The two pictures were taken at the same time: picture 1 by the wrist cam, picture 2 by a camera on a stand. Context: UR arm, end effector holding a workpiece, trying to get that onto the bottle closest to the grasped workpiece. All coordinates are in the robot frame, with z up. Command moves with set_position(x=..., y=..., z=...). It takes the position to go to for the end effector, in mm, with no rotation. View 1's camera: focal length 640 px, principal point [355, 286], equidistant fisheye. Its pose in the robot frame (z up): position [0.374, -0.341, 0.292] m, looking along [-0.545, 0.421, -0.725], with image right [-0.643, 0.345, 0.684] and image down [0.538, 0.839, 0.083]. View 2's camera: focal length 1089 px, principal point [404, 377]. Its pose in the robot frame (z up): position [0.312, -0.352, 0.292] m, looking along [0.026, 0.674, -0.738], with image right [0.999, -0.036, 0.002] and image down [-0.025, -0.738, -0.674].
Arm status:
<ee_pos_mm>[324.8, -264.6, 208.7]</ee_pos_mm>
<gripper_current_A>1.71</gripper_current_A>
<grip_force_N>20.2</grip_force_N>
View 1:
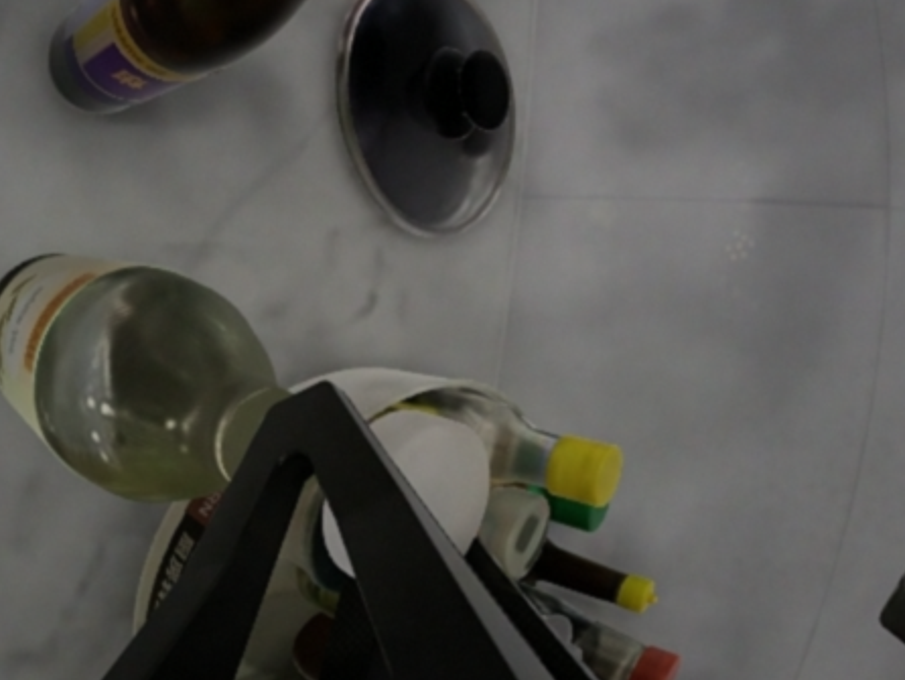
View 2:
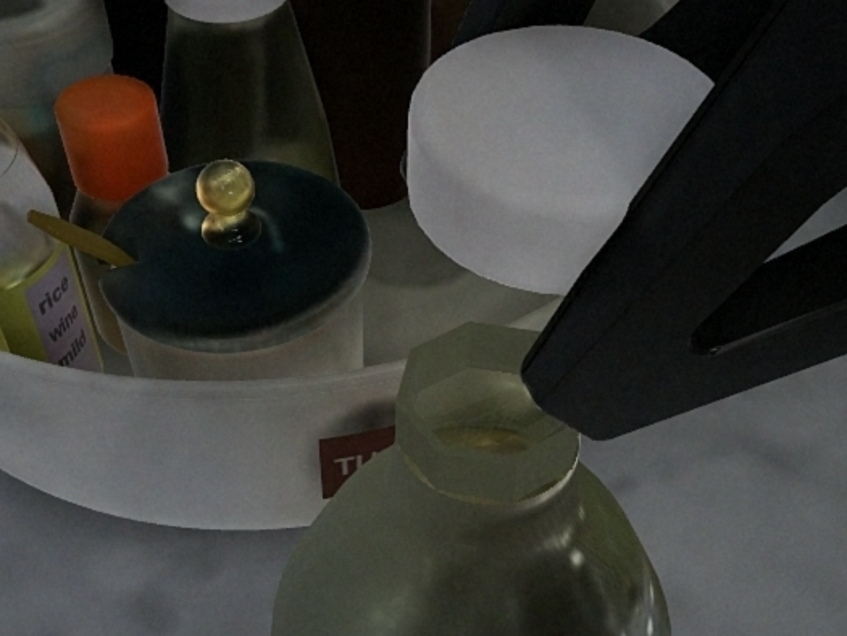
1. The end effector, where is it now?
[324.8, -264.6, 208.7]
